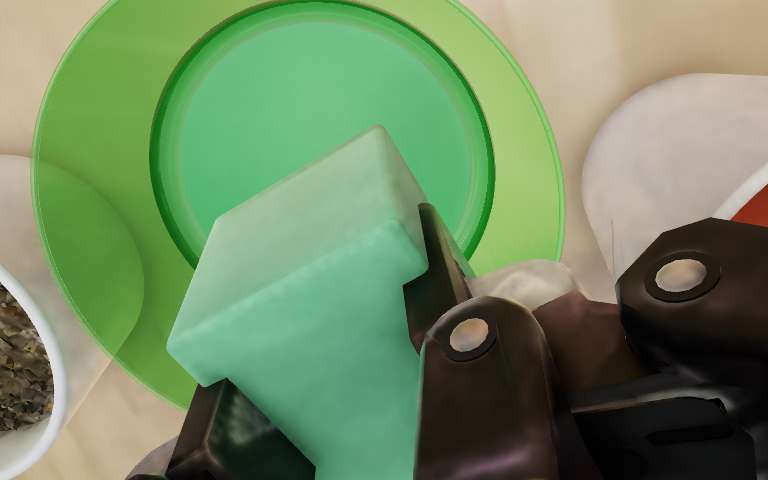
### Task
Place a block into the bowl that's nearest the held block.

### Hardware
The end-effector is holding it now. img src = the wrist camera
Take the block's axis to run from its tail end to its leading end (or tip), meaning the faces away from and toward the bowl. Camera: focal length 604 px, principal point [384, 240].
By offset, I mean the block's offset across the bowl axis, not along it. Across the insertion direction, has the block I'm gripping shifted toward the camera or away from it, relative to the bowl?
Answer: It has shifted away from the camera.
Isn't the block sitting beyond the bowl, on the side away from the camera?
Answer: Yes
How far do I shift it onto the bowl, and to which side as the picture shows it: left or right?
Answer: 24.8 mm to the left
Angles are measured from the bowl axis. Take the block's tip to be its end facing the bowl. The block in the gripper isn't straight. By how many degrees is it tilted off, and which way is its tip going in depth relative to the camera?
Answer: 5°, tip toward the camera
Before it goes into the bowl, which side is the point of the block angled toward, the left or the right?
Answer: It's angled toward the left.
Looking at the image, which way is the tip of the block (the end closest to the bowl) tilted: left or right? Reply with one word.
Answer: left
